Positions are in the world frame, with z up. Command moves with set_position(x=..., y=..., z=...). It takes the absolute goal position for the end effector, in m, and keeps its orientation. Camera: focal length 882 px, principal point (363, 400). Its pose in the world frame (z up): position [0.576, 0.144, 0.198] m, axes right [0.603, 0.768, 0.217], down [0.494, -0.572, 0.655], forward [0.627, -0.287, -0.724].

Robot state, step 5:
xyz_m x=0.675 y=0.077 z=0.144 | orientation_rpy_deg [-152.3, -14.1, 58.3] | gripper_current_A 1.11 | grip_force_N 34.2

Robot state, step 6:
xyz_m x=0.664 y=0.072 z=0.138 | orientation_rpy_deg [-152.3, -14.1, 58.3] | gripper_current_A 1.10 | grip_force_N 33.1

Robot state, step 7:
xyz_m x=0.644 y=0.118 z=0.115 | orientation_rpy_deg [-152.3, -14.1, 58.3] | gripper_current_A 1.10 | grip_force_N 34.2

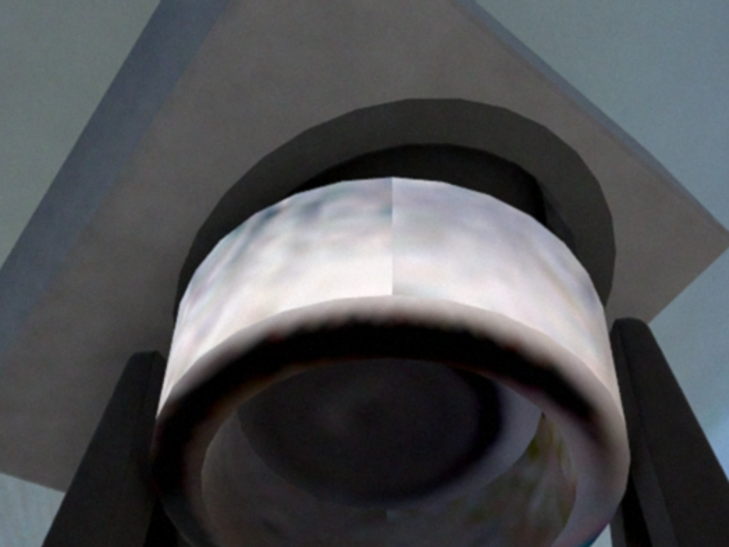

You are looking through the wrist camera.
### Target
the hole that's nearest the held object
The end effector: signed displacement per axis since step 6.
x=-0.020 y=0.046 z=-0.023

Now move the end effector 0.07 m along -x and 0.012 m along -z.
set_position(x=0.574, y=0.118, z=0.103)

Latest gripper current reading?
1.10 A
